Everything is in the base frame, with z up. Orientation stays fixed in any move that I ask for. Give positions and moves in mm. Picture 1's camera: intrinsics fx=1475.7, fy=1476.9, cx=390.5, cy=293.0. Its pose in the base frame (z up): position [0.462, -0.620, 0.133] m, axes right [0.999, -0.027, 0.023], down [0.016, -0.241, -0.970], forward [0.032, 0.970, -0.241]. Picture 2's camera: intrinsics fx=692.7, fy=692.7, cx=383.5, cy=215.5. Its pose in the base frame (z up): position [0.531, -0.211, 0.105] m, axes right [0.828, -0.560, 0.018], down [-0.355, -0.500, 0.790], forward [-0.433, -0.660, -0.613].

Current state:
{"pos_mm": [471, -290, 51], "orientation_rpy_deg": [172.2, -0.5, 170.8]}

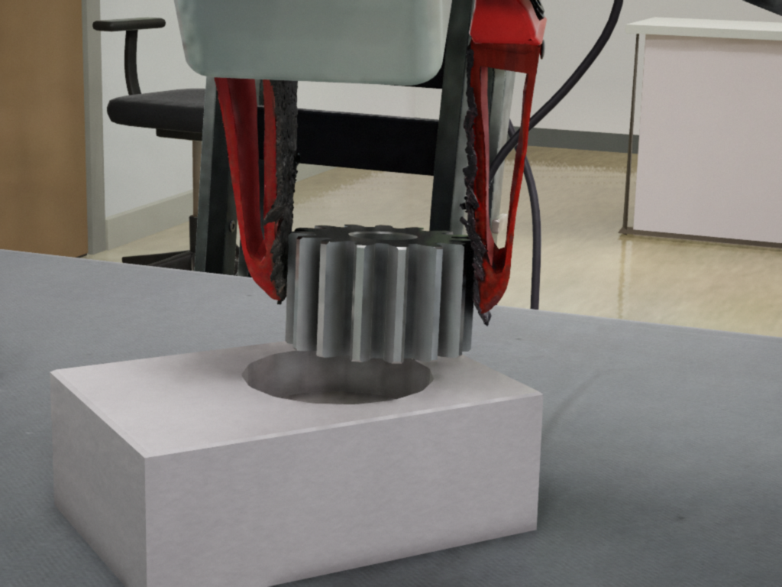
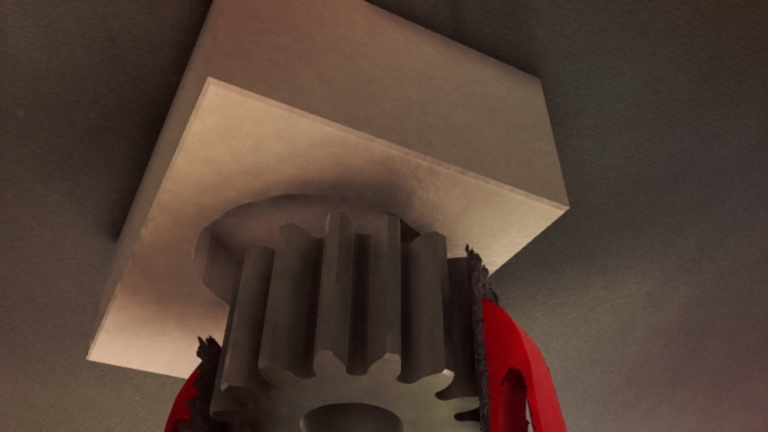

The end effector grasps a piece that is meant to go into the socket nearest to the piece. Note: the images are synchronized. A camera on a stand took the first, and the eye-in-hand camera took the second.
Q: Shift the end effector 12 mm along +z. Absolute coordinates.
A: [471, -290, 63]
